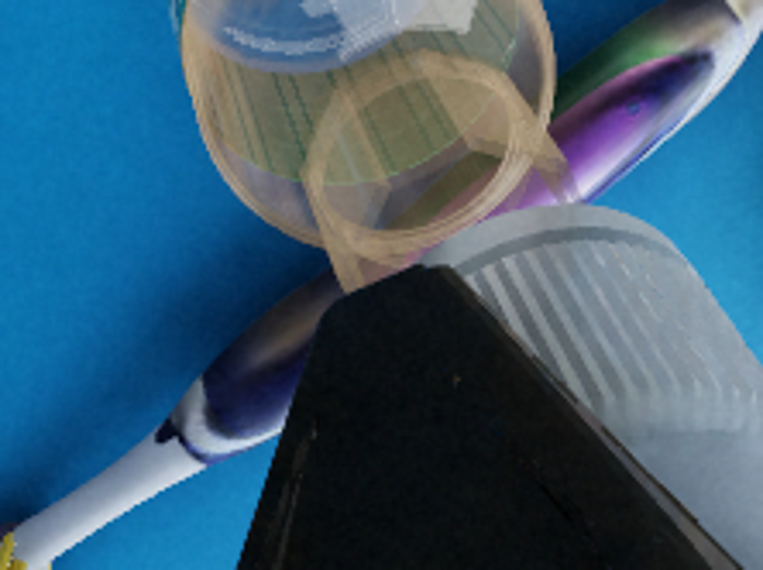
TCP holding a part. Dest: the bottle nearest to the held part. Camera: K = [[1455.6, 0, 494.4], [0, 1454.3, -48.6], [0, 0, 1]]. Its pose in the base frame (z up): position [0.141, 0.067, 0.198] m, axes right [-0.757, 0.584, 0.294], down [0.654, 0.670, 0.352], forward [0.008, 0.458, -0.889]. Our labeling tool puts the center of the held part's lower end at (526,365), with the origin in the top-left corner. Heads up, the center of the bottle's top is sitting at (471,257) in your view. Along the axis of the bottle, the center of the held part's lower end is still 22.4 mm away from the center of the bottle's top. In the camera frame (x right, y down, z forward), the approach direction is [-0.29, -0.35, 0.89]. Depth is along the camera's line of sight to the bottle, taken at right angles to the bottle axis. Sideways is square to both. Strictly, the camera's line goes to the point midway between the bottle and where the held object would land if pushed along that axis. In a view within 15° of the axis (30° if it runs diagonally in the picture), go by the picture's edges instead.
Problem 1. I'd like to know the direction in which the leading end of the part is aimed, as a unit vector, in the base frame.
[-0.02, -0.06, -1.00]
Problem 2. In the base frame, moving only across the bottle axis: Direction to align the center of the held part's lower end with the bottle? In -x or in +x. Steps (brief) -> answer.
Move right ≈ 0.1 mm, along [-0.97, 0.26, 0.00]
Move away from the camera ≈ 4.5 mm, along [0.26, 0.97, 0.00]
x: 0.1 × -0.97 + 4.5 × 0.26 = 1.1 mm
Answer: +x
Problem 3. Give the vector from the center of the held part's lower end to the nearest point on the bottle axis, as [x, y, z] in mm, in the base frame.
[1.0, 4.3, 0.0]
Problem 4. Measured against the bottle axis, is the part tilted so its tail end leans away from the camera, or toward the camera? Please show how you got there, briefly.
If it were straight, the part would be seen about 41° from end-on
It's seen about 45° from end-on
Its tail end leans 45 - 41 = 4° away from the camera, so its leading end points toward the camera
Answer: away
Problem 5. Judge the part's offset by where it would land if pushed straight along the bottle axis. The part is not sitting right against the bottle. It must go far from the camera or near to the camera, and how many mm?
Far from the camera, by 4.5 mm.
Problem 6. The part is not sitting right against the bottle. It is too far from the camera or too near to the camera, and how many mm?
Too near to the camera, by 4.5 mm.
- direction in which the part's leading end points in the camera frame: [-0.31, -0.41, 0.86]
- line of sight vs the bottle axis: 37 degrees
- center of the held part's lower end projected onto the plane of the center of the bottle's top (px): (453,224)
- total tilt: 4 degrees
